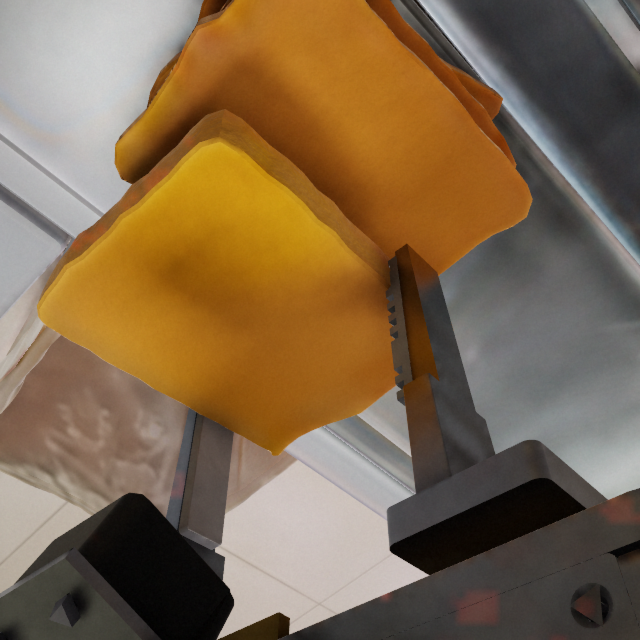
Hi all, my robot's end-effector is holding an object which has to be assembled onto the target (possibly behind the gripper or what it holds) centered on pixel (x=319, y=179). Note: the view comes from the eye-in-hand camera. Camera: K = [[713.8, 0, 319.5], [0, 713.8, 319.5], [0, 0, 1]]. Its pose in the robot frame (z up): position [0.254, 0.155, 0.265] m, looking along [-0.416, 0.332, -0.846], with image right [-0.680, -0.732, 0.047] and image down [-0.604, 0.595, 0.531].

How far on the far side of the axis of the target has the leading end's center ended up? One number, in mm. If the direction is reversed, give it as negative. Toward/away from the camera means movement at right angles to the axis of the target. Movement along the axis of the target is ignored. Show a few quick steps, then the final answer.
Leading end at [253, 295], target at [319, 179]
Gap along the axis ≈ 16.1 mm
Pushed straight on, it lands at [255, 265]
Its miss has a component of 85.5 px to the far side
Scale that way ≈ 3.51 px/mm
Offset = 85.5 / 3.51 = 24.4 mm
Answer: 24.4

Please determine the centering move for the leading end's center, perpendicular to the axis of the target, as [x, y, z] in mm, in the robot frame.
[5.9, -29.2, 0.0]

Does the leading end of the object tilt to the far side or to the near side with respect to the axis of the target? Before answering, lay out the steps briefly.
If it were straight, the object would be seen about 30° from end-on
It's seen about 41° from end-on
Its tail end leans 41 - 30 = 11° to the far side, so its leading end points to the near side
Answer: near side

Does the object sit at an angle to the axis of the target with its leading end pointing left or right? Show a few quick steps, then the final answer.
Leading end at [253, 295]
10 mm back along its center line: [251, 322]
If it were straight, that would be at [252, 316]
The difference has a component of 1.5 px left
At about 4.18 px/mm, that's 1.5 / 4.18 = 0.4 mm
Its tail end leans asin(0.4 / 10) = 2° that way, so its leading end points right
Answer: right

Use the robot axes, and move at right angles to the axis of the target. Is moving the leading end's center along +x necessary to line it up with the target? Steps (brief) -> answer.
Move right ≈ 17.1 mm, along [-0.69, -0.73, 0.00]
Move to the far side ≈ -24.3 mm, along [-0.73, 0.69, 0.00]
x: 17.1 × -0.69 + -24.3 × -0.73 = 5.9 mm
Answer: yes

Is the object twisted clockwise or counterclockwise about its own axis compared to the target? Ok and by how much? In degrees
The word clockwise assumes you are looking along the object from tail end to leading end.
0 degrees

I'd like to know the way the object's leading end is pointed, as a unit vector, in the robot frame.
[0.11, -0.16, -0.98]

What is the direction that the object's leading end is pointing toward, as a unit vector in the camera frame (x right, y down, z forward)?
[-0.01, -0.68, 0.73]

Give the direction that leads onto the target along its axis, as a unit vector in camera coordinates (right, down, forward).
[-0.05, -0.53, 0.85]
